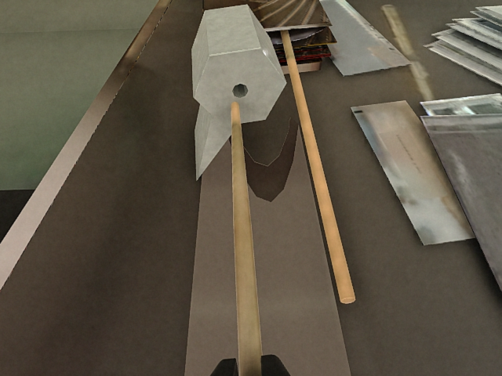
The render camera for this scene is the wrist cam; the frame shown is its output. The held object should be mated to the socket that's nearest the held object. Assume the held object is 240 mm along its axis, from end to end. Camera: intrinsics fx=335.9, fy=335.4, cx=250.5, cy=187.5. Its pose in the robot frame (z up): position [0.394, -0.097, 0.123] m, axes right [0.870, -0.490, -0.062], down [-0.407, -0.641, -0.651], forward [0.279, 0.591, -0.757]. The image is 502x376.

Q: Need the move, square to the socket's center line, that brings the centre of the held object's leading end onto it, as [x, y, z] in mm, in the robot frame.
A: [2.5, -1.0, 4.6]

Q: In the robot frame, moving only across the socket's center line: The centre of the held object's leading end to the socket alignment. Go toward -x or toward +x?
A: +x

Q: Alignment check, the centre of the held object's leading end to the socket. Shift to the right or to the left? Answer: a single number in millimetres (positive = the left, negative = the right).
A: -3

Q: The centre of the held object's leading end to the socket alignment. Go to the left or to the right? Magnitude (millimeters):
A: Right, 3 mm

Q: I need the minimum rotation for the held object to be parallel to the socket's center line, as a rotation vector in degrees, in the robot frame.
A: [0, 0, 4]

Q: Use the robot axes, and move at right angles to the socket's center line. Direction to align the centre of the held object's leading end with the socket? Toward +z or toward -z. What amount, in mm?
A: +z, 5 mm

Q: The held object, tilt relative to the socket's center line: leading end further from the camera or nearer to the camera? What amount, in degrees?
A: Further, 1°

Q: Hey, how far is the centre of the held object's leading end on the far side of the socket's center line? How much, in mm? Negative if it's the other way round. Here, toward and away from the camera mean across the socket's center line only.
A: 4

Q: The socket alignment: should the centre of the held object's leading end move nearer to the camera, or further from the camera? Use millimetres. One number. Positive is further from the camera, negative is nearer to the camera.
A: -4

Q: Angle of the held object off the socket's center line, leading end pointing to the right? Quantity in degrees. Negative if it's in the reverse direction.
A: 4

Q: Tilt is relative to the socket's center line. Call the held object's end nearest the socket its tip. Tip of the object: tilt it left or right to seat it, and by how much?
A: Left by 4°
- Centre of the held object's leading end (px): (234, 103)
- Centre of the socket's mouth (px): (240, 90)
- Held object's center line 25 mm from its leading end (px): (237, 144)
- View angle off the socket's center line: 33°
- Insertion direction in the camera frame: [-0.13, -0.75, 0.65]
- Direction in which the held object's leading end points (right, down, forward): [-0.07, -0.75, 0.66]
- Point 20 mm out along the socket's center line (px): (246, 122)
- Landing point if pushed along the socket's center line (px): (234, 101)
